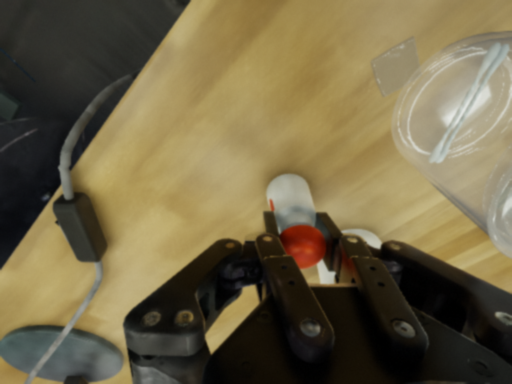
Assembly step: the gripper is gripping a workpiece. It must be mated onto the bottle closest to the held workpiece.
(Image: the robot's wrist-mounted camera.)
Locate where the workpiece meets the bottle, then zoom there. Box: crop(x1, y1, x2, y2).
crop(240, 190, 340, 290)
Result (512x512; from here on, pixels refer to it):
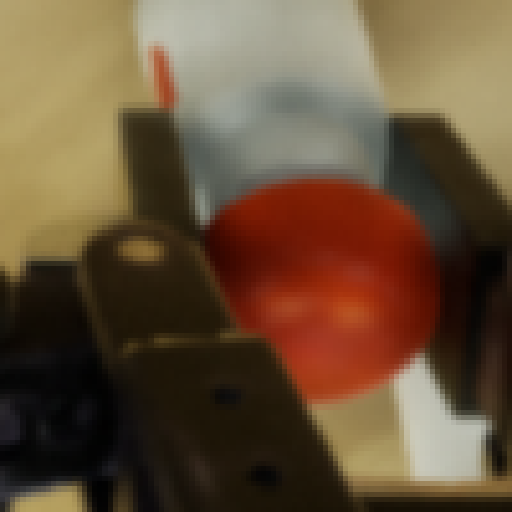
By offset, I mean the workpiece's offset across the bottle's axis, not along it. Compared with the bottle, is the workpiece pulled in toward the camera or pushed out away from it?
Pulled in
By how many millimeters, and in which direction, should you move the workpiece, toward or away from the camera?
3.2 mm away from the camera
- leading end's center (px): (304, 272)
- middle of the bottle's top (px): (296, 229)
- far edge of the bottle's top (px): (311, 289)
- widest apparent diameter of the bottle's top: 176 px
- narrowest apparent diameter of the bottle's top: 127 px
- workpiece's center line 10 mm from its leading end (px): (319, 337)
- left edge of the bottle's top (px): (210, 248)
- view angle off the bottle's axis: 44.6 degrees
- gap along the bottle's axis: 10.4 mm
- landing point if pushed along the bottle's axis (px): (289, 212)
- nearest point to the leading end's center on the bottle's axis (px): (311, 290)
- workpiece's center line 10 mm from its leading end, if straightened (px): (320, 337)
